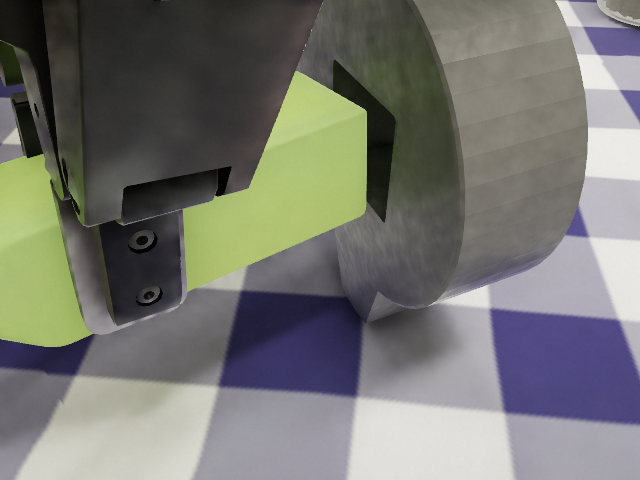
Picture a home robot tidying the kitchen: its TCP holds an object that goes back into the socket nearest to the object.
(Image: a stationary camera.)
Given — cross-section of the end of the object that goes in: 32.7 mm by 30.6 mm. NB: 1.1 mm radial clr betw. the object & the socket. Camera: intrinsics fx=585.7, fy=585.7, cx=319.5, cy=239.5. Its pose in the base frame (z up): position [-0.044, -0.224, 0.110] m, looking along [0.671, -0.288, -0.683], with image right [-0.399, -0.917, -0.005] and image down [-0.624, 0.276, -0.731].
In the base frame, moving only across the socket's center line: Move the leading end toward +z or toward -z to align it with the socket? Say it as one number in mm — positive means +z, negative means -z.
-0.6
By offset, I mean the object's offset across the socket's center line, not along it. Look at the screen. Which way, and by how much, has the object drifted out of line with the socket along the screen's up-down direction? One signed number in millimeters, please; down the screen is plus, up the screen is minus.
-1.7 mm
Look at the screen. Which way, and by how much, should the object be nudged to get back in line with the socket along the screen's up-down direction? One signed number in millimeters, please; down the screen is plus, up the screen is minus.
+1.7 mm
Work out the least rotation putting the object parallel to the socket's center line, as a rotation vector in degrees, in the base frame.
[0, 0, -9]
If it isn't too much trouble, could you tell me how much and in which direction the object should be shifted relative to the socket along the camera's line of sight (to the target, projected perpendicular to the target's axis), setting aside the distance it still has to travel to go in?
1.3 mm toward the camera
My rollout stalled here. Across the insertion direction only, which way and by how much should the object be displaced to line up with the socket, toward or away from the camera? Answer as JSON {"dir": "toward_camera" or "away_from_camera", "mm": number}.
{"dir": "toward_camera", "mm": 1.3}
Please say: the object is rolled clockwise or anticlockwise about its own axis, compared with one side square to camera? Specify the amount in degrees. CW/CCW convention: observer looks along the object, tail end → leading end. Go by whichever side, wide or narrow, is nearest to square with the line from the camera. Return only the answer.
Clockwise, 33°
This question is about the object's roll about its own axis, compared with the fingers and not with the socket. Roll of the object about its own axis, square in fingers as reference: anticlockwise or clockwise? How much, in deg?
Anticlockwise, 6°
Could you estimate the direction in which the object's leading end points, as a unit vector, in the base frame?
[0.16, -0.99, 0.01]
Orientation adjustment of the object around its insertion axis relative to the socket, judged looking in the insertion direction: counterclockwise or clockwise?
clockwise
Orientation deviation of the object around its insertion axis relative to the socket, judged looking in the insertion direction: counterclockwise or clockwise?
counterclockwise
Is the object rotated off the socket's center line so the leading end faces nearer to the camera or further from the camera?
Further
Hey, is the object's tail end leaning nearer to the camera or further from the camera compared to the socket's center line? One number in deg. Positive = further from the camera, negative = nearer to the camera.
-7
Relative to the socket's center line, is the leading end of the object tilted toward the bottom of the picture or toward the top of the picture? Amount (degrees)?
Up, 6°
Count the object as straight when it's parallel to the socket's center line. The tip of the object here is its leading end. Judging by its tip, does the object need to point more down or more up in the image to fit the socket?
down
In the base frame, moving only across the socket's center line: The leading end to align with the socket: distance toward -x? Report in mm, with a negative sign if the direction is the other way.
2.1
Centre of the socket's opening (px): (359, 140)
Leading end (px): (336, 139)
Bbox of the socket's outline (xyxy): [332, 55, 395, 225]
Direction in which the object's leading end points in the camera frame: [0.84, -0.38, 0.39]
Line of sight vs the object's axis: 62°
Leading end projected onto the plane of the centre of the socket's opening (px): (356, 134)
